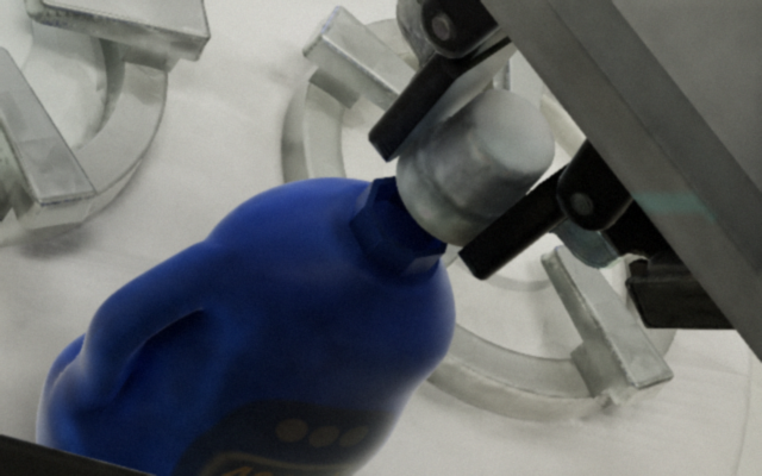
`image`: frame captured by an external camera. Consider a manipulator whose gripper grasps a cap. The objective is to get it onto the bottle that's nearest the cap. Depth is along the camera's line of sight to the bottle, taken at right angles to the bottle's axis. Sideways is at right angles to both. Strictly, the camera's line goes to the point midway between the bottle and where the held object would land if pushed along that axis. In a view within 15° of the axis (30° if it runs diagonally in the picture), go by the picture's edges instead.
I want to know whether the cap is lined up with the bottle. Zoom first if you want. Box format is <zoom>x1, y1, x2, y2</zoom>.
<zoom>340, 80, 580, 320</zoom>
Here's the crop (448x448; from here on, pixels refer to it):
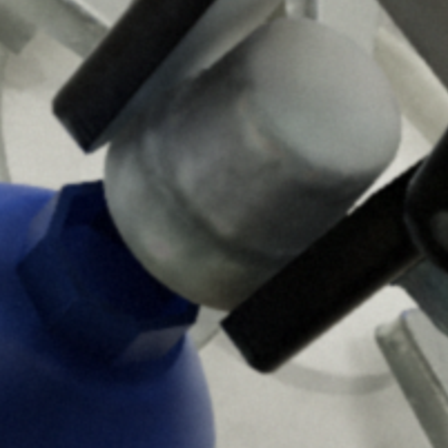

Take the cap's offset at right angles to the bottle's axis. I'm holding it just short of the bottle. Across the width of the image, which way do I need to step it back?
To the left.

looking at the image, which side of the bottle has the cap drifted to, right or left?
right

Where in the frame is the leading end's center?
(204, 210)

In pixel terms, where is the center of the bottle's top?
(130, 253)

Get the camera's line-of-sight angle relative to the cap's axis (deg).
44.0°

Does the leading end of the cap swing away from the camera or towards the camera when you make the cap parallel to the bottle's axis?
Towards

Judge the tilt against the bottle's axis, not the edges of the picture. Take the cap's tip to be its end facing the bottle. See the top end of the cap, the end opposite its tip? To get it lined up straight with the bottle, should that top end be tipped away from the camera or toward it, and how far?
Away from the camera, 6.2 degrees.

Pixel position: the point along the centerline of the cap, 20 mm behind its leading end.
(305, 113)

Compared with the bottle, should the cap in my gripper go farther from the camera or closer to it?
It should go closer to the camera.

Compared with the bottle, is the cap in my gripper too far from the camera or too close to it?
It's too far from the camera.

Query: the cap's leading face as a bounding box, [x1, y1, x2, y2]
[100, 107, 305, 315]

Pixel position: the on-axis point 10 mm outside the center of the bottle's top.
(181, 199)
